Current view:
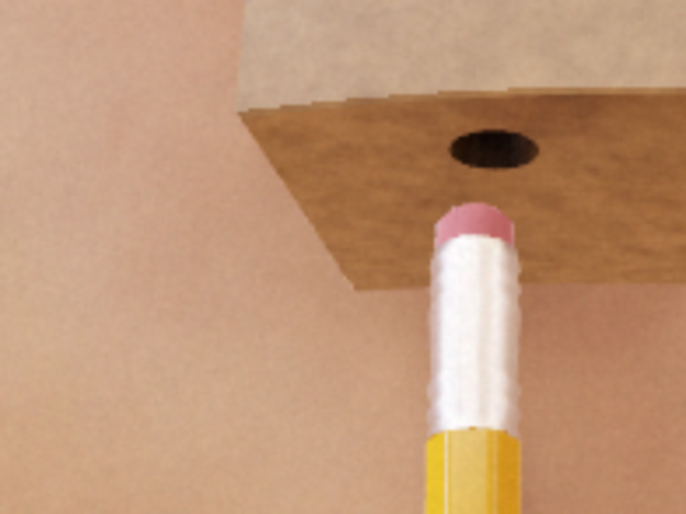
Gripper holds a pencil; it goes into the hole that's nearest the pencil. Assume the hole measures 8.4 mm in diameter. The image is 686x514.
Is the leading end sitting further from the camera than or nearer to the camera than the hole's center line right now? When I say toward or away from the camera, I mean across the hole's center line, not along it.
Nearer
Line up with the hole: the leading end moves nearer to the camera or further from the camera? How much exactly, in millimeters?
5 mm further
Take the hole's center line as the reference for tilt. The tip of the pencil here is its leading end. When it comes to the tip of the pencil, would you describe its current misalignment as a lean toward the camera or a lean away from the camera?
Away
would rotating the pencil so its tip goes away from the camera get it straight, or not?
no
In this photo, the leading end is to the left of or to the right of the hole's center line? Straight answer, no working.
Left
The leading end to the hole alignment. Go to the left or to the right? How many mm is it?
2 mm right
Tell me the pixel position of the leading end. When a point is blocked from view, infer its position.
(475, 216)
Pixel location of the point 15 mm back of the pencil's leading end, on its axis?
(474, 366)
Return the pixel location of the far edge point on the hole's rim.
(493, 169)
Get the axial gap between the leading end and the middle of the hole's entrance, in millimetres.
10
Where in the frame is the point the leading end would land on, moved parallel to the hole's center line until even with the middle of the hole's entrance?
(477, 123)
